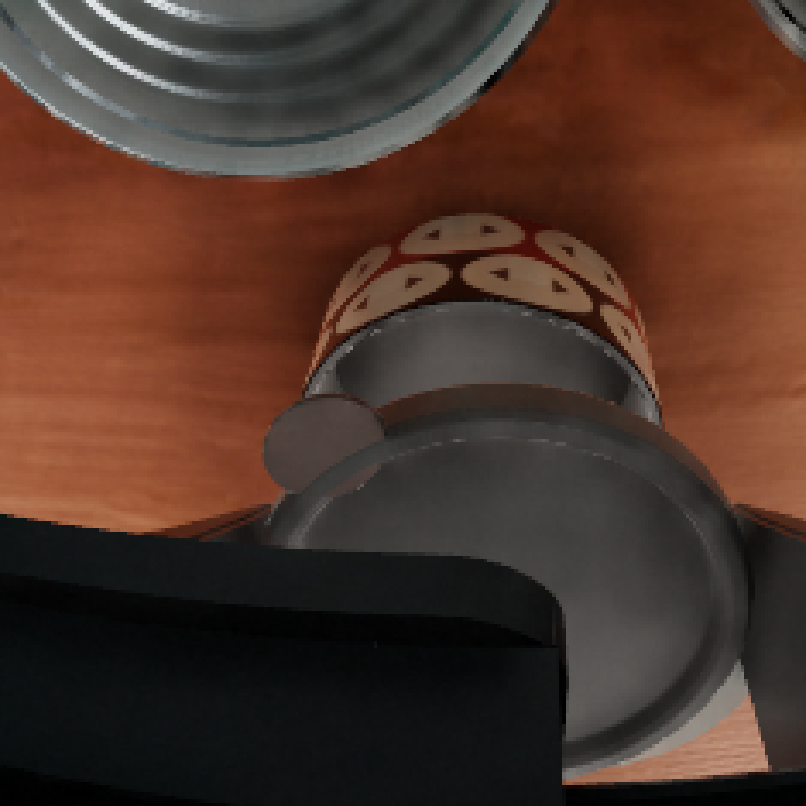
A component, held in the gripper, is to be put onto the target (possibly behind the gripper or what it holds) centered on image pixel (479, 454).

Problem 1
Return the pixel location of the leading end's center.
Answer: (503, 586)

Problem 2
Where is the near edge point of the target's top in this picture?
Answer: (482, 297)

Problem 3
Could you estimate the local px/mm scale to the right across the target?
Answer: 5.9

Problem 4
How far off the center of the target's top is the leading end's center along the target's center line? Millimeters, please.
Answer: 37 mm

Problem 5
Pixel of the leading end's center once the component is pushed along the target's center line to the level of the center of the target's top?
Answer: (504, 432)

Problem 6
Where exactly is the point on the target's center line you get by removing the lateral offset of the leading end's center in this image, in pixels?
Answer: (472, 608)

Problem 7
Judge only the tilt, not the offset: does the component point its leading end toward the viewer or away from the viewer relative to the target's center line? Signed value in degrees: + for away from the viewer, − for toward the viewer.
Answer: +9

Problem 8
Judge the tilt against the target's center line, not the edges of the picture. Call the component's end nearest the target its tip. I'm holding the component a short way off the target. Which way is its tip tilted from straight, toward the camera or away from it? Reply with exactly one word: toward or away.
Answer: away

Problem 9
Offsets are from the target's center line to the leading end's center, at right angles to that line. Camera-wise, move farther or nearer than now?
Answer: Farther

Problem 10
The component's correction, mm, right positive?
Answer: -4 mm

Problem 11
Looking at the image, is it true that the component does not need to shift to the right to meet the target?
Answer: Yes

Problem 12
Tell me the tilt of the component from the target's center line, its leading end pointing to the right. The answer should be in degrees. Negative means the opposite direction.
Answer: 0
